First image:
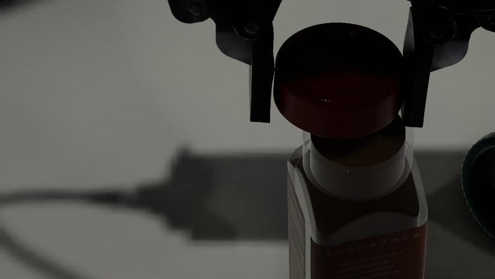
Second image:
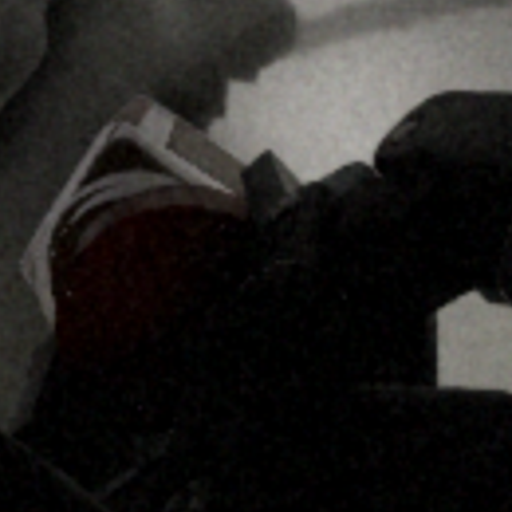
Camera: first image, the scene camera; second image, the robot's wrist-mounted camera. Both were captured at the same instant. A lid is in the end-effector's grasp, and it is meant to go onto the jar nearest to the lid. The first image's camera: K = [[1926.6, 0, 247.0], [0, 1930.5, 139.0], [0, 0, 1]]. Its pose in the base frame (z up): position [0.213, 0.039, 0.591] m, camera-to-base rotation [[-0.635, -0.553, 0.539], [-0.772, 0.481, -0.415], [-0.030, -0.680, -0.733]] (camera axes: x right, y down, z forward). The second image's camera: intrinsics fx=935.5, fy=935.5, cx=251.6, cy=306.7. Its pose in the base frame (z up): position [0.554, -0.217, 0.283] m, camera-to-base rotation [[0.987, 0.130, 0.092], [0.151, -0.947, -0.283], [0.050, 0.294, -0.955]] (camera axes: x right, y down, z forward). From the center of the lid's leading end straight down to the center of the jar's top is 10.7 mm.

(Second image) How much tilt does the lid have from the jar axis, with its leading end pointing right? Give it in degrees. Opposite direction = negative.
-1
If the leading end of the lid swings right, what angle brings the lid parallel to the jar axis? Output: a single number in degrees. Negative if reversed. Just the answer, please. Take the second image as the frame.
1
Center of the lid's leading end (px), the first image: (337, 95)
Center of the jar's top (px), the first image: (358, 131)
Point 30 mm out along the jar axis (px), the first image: (359, 69)
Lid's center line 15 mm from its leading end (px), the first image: (340, 61)
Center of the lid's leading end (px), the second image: (183, 299)
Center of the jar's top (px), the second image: (133, 280)
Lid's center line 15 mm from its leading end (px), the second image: (182, 332)
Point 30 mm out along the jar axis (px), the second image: (120, 329)
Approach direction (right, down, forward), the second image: [-0.05, -0.29, 0.95]
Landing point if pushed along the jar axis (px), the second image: (184, 284)
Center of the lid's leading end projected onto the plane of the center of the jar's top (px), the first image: (337, 116)
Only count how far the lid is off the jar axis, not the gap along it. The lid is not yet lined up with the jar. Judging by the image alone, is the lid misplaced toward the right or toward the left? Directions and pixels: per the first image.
Toward the left
